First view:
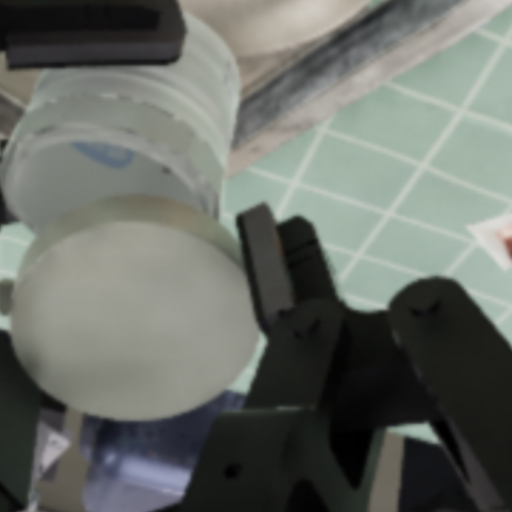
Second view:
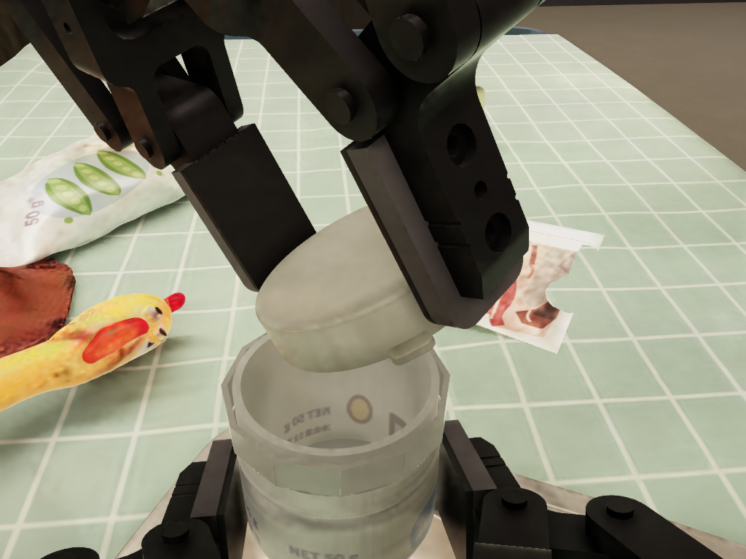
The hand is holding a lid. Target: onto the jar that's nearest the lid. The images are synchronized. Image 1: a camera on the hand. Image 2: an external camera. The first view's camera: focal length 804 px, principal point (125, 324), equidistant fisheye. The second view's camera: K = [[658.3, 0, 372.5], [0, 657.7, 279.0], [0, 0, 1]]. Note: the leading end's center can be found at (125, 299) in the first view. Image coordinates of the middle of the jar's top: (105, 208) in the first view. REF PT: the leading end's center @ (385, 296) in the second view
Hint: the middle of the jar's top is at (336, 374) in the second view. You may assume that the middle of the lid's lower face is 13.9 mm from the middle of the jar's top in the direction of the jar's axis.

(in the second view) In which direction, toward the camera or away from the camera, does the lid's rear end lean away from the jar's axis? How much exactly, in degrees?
away, 8°

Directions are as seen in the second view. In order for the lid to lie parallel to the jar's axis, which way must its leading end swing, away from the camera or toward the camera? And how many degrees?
away, 8°

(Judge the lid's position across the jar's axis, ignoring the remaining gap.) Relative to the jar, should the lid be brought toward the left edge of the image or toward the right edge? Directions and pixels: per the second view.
It should be brought toward the left edge.

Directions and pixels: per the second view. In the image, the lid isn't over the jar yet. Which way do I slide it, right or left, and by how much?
Left, 10.8 mm

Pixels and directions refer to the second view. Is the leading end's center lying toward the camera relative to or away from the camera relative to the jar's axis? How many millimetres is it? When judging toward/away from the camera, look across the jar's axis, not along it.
away, 10.2 mm

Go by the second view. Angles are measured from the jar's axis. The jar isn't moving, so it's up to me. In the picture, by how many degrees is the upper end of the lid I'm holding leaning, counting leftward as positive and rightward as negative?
25°

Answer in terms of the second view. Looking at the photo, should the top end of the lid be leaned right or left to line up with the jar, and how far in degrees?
Right, 25°

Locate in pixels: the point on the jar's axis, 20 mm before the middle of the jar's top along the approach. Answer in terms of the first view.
(82, 284)

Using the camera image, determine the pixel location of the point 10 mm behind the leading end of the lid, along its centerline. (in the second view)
(365, 259)

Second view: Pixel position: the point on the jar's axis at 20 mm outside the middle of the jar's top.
(334, 302)

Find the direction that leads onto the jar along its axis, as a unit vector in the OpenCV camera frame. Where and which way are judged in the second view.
[-0.01, 0.82, 0.57]

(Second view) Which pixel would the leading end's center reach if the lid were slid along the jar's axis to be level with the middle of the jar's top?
(384, 344)

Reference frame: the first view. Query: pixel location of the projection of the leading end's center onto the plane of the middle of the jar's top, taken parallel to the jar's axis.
(139, 248)

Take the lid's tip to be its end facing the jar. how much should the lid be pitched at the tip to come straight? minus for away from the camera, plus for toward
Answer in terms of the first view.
+25°

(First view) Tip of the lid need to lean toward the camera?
Yes

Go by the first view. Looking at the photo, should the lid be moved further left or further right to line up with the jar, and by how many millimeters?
Further left, 9.6 mm

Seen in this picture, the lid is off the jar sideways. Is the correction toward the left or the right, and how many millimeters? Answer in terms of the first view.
Toward the left, 9.6 mm
